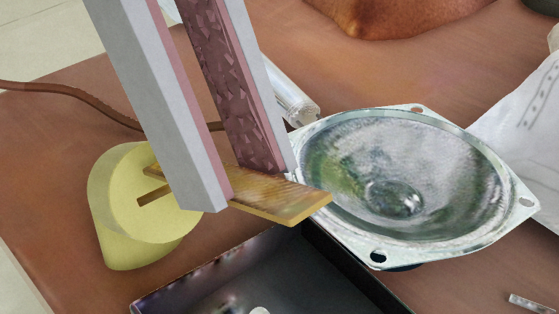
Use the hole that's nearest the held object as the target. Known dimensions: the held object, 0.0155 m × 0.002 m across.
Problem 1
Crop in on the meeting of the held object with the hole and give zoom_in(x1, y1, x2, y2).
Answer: zoom_in(110, 40, 300, 230)
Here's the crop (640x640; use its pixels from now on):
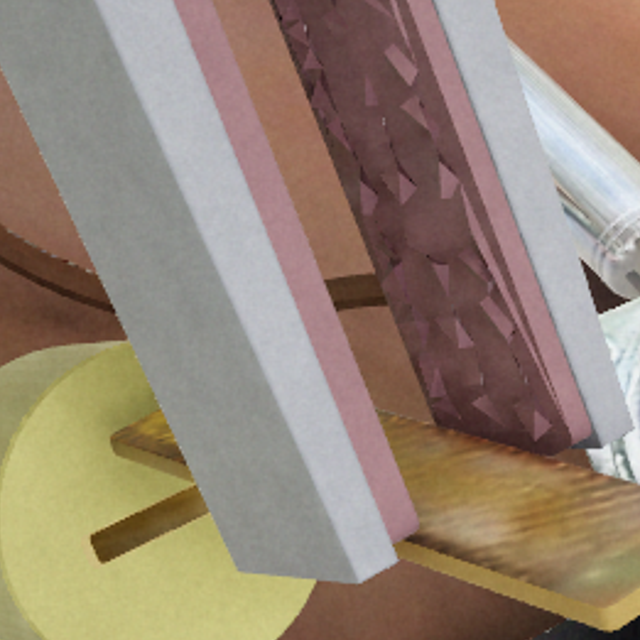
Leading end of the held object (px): [174, 408]
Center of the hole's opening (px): [171, 513]
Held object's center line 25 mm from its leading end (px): [312, 451]
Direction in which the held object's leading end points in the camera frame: [-0.62, -0.14, 0.77]
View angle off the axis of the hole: 19.6°
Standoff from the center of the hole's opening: 0.35 cm
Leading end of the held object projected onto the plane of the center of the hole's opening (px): [161, 408]
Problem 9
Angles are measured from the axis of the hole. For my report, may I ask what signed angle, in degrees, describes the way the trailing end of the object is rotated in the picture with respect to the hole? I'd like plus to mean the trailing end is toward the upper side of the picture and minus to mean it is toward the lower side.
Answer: -7.7°
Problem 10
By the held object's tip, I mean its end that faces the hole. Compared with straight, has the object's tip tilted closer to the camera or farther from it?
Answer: Closer to the camera.
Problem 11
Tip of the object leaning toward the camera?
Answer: Yes
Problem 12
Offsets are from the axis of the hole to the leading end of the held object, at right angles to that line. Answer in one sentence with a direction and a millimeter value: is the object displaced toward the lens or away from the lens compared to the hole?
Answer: It is displaced 1.8 mm toward the lens.
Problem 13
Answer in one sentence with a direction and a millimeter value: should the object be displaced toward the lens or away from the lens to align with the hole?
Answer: It should be displaced 1.8 mm away from the lens.
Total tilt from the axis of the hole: 11.9°
